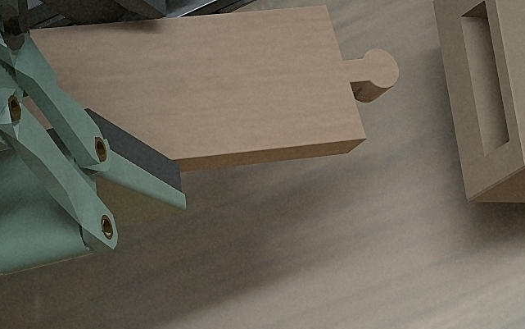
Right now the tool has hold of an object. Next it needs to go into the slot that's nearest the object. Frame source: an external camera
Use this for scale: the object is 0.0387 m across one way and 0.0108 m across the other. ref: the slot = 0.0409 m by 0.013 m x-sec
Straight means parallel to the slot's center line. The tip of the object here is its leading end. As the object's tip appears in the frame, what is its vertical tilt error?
Tip tilted up
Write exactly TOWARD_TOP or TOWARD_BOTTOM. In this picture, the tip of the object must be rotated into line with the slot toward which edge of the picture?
TOWARD_BOTTOM
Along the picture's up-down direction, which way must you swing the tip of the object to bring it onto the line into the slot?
Downward
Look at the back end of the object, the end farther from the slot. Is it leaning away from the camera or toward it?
Toward it
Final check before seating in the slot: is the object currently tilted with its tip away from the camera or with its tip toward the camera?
It is tilted with its tip 3° away from the camera.
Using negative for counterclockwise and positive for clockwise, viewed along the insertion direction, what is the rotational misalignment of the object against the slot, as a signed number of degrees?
-3°
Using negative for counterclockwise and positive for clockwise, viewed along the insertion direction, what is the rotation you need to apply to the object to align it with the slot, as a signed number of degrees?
+3°
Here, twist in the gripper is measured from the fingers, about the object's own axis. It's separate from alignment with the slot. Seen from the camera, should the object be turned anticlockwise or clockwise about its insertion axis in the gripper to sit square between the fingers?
Clockwise
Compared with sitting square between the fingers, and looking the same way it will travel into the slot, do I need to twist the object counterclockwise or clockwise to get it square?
clockwise
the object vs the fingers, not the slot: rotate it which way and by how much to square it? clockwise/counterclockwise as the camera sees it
clockwise, 2°
